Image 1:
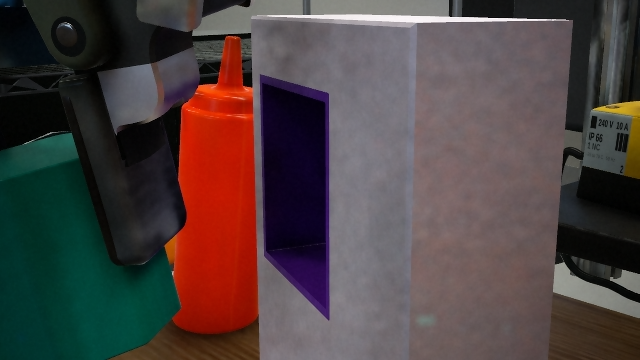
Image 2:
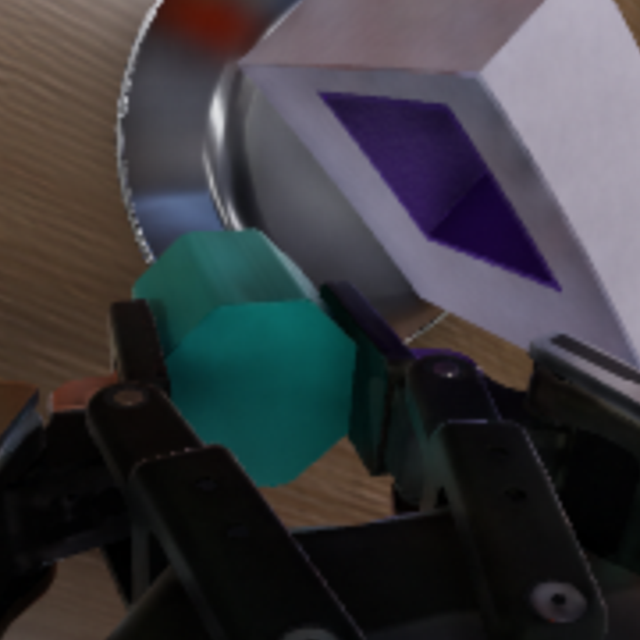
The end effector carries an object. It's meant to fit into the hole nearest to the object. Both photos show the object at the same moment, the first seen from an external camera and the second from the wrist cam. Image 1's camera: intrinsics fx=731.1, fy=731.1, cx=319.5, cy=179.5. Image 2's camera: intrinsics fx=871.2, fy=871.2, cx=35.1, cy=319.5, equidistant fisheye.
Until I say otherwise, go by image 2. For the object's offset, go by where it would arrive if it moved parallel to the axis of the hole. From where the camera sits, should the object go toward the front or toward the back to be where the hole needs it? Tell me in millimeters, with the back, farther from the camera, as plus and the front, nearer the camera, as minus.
-2.2 mm
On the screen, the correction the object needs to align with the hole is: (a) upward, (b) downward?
(b) downward
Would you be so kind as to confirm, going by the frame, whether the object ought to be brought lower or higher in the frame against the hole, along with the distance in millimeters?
Lower, 4.4 mm
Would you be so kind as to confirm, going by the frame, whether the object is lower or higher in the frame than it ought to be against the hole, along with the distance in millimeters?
Higher, 4.4 mm
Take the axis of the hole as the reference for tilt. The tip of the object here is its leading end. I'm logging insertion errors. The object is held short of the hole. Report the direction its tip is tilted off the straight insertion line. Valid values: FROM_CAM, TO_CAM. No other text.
TO_CAM
